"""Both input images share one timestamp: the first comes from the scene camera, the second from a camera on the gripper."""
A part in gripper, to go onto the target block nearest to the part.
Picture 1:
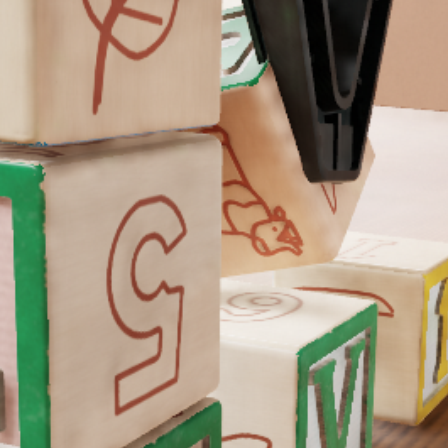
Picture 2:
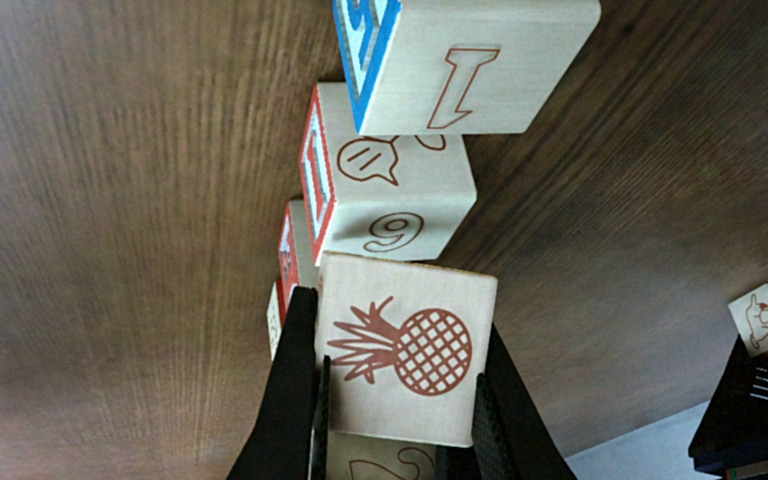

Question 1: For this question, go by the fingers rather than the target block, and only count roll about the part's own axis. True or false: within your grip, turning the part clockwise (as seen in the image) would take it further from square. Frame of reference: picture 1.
False
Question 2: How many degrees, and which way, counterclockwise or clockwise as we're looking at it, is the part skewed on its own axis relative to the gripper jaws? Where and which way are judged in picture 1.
3 degrees counterclockwise
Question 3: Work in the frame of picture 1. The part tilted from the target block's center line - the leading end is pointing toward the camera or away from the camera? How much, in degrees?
Away, 20°
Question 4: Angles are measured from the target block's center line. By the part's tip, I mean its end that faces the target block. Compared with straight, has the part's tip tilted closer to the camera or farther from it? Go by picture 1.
Farther from the camera.
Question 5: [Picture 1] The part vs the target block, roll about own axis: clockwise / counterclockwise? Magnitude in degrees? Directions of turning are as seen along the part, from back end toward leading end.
Counterclockwise, 6°
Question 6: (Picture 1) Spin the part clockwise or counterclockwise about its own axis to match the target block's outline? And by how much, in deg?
Clockwise, 6°
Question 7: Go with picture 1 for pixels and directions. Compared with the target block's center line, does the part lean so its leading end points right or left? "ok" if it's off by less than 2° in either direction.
Right
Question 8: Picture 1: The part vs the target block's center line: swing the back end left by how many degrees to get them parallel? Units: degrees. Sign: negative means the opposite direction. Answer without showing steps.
-23
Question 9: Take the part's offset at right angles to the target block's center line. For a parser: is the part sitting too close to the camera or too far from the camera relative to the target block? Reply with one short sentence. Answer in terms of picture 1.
It is too far from the camera.
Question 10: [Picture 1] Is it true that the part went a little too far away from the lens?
Yes
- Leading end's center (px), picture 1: (273, 218)
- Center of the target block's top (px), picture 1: (252, 308)
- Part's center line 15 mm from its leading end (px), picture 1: (236, 139)
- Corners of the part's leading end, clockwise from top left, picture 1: (220, 180), (379, 152), (337, 263), (158, 289)
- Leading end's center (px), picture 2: (402, 261)
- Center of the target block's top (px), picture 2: (391, 235)
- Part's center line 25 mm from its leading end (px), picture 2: (383, 392)
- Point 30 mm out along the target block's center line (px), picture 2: (418, 371)
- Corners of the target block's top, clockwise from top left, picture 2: (334, 203), (480, 197), (437, 260), (313, 269)
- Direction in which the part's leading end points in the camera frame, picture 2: [0.15, -0.99, 0.02]
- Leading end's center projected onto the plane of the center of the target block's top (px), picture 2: (392, 208)
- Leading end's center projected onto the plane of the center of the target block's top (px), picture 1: (271, 288)
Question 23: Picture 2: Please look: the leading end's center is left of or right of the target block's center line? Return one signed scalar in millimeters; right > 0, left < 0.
1.2
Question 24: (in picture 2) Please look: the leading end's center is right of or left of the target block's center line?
Right
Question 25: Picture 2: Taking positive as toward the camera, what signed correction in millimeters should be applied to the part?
-12.1 mm
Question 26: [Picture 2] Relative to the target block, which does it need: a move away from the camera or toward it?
away
